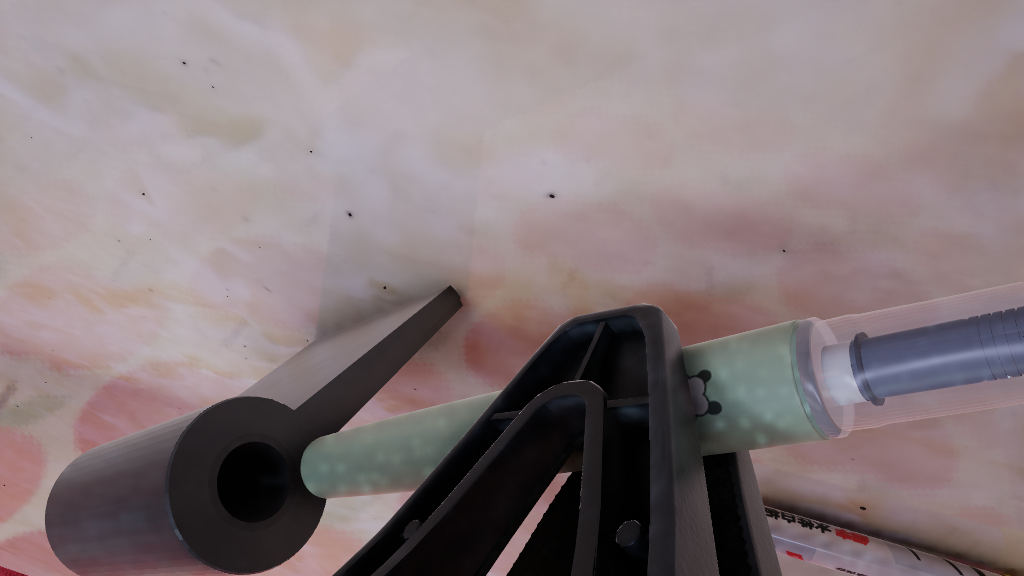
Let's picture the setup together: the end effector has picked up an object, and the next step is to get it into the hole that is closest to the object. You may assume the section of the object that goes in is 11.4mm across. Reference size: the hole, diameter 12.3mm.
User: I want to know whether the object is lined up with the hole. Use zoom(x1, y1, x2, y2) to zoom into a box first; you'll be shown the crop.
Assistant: zoom(190, 266, 500, 576)
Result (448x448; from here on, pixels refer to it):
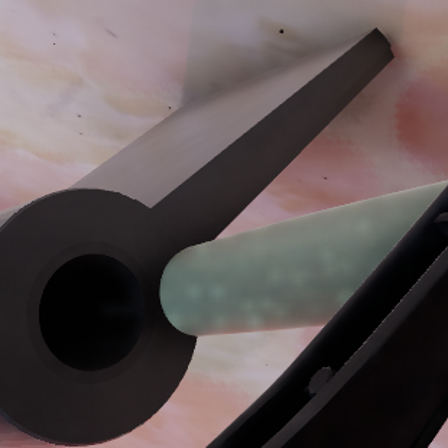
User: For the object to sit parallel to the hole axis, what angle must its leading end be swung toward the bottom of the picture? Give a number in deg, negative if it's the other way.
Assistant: +1
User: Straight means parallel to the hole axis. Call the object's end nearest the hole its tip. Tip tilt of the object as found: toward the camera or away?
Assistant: As found, the tip is tilted 3° toward the camera.
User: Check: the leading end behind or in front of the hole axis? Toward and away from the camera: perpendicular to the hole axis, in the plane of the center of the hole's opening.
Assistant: behind
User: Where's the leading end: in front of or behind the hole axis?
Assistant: behind
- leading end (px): (190,292)
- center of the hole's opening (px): (94,311)
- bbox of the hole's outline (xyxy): [39, 253, 144, 370]
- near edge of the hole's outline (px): (39,322)
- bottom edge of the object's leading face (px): (196,336)
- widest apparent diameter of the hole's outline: 118 px
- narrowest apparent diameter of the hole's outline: 105 px
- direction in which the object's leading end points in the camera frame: [-0.76, 0.26, 0.60]
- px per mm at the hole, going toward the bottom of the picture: 9.5
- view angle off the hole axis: 29°
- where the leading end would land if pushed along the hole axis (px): (170,296)
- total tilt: 3°
